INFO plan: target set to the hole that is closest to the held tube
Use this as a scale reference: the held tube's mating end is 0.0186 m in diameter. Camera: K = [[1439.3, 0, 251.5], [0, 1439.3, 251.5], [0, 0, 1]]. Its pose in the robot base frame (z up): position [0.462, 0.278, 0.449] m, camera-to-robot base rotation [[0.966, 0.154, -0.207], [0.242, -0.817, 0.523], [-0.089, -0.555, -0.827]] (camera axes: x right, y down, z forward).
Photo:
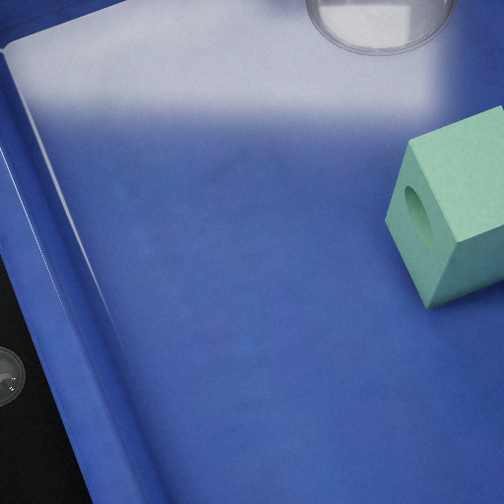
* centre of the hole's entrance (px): x=418, y=216
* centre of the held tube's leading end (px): x=21, y=364
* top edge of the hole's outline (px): x=406, y=186
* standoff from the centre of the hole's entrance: 139.4 mm
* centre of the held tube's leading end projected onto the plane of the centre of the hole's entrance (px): x=425, y=208
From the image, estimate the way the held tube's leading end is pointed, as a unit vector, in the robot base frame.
[0.84, 0.48, 0.27]
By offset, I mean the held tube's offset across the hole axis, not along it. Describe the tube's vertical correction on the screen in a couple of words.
Move it down
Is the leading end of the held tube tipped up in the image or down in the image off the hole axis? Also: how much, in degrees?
3° up
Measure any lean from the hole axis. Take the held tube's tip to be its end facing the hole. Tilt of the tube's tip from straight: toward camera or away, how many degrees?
Toward, 16°
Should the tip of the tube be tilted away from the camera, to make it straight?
Yes
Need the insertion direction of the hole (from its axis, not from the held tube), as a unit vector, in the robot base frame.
[0.81, 0.59, 0.00]
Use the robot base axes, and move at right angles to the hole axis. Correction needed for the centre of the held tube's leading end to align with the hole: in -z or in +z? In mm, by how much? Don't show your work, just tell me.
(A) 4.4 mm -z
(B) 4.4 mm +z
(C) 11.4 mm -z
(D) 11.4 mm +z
C
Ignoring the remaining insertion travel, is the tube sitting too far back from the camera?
No.
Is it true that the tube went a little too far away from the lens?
No
